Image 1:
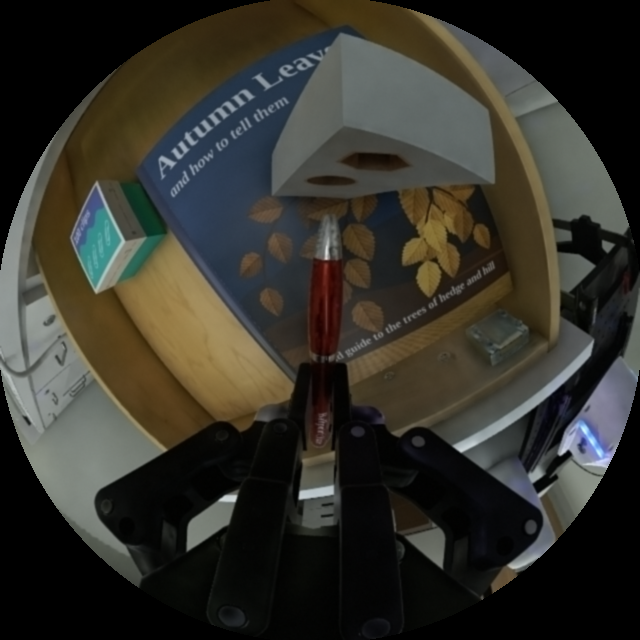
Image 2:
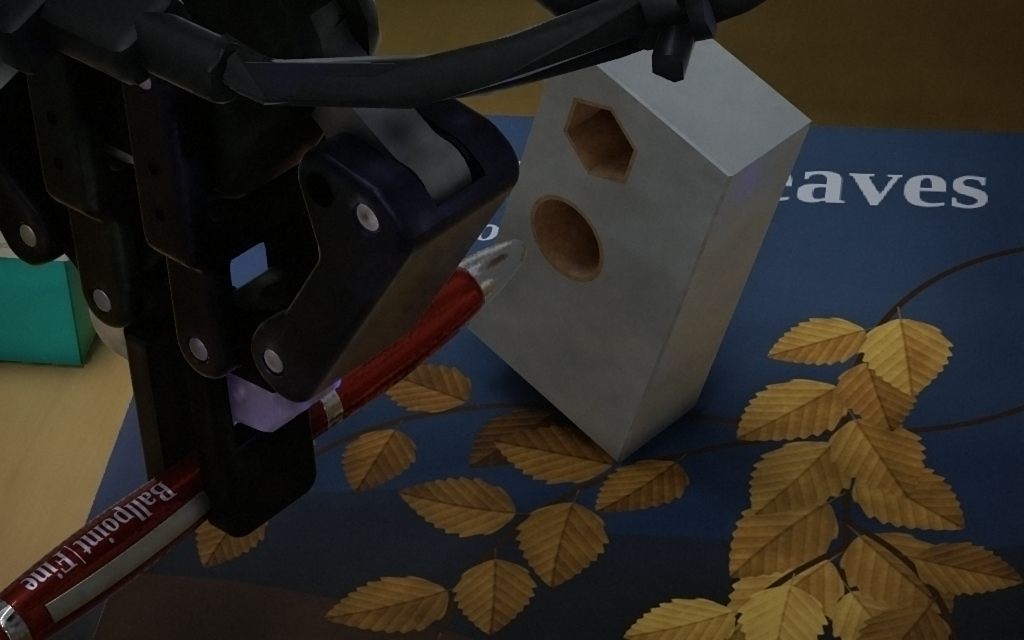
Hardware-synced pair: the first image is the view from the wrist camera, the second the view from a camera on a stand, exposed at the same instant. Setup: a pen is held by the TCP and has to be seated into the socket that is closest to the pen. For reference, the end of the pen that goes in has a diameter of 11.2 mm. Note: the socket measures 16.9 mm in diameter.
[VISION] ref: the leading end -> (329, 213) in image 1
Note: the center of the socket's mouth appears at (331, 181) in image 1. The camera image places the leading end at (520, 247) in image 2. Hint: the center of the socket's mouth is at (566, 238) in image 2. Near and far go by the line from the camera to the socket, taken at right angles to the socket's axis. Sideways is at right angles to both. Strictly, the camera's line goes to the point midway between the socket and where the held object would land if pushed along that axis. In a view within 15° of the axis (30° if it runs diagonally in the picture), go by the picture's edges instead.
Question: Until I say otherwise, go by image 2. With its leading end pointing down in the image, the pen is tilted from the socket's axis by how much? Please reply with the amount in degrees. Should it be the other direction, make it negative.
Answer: -2

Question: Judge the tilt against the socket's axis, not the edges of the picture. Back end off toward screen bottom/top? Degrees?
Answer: Toward screen bottom, 2°

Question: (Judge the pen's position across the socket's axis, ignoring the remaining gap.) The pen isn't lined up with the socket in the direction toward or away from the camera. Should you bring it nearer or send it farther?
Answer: Farther

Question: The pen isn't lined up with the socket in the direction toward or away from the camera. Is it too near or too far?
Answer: Too near

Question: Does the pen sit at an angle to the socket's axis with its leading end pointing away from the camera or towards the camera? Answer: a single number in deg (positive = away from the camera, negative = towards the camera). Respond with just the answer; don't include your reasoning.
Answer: -4

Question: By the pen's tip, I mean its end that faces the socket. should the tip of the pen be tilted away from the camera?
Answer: yes
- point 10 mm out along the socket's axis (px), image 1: (330, 208)
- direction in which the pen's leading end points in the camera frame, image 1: [0.03, -0.88, -0.48]
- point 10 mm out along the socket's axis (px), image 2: (531, 262)
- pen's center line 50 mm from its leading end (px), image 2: (332, 386)
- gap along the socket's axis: 12.3 mm
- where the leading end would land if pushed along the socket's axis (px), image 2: (563, 218)
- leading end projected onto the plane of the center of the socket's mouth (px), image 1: (330, 178)
